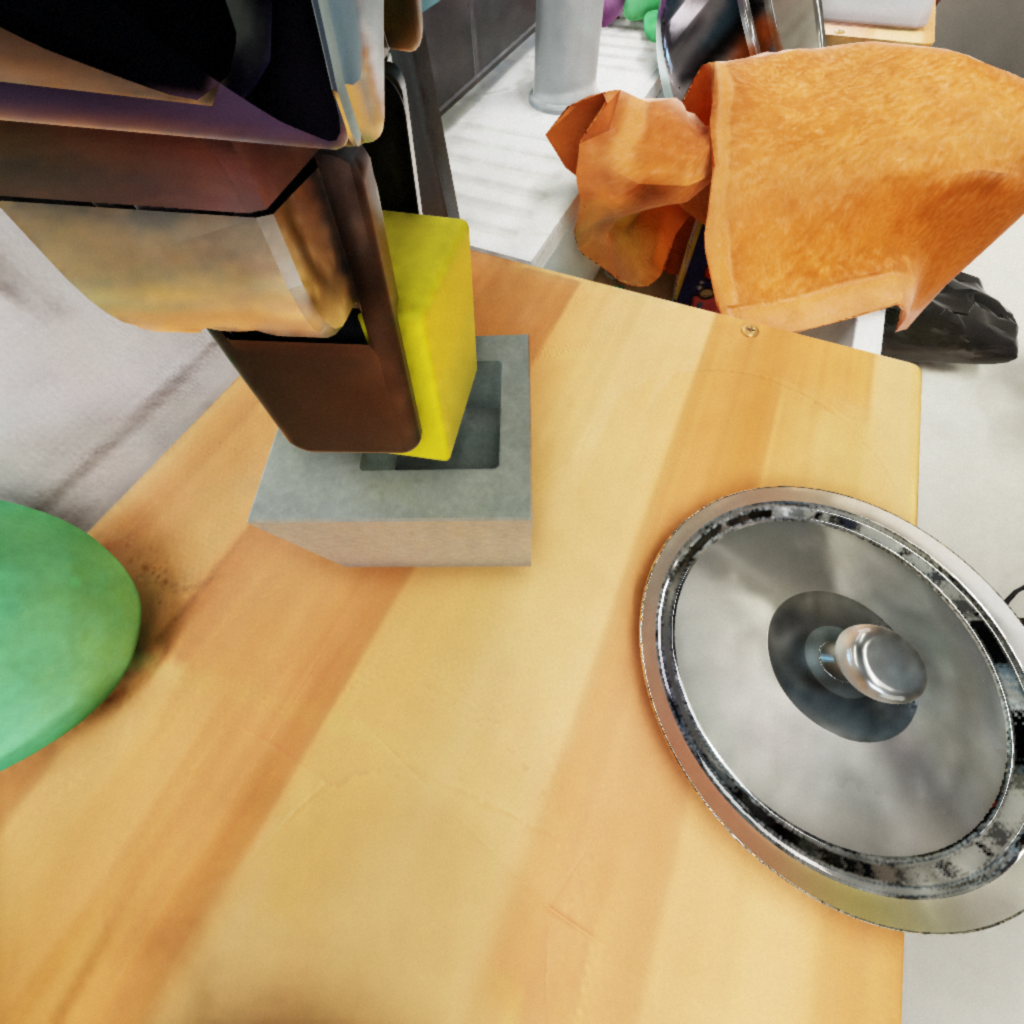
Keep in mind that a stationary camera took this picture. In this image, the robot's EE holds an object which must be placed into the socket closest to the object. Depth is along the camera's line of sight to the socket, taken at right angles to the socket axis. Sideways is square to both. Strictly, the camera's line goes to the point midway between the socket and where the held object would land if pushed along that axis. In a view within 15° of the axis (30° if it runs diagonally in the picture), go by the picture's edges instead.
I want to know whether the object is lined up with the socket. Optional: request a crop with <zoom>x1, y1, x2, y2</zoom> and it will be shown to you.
<zoom>260, 270, 570, 580</zoom>
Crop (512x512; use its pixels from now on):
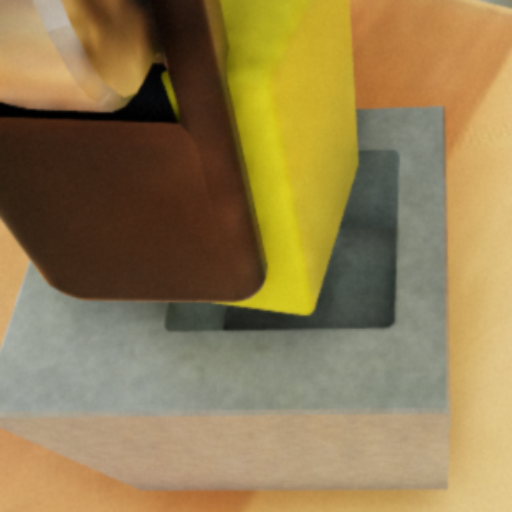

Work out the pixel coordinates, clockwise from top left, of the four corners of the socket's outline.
[199, 155], [399, 149], [394, 328], [162, 331]

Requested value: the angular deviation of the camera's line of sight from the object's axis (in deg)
50

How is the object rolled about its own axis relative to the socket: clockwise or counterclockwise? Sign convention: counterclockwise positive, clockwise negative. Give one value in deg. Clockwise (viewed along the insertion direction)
-8

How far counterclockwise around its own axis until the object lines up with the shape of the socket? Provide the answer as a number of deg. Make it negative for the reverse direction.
8

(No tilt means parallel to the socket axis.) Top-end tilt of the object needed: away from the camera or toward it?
The top end needs tilting 5° toward the camera.

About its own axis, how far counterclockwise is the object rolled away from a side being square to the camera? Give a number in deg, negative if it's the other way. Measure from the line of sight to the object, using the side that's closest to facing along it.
-29

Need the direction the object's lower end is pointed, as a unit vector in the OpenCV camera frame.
[-0.04, 0.50, 0.86]

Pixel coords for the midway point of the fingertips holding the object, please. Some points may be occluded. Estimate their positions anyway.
[205, 182]

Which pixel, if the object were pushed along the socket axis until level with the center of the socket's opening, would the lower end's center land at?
[241, 238]

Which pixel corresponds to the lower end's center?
[232, 220]

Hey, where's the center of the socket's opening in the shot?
[288, 234]
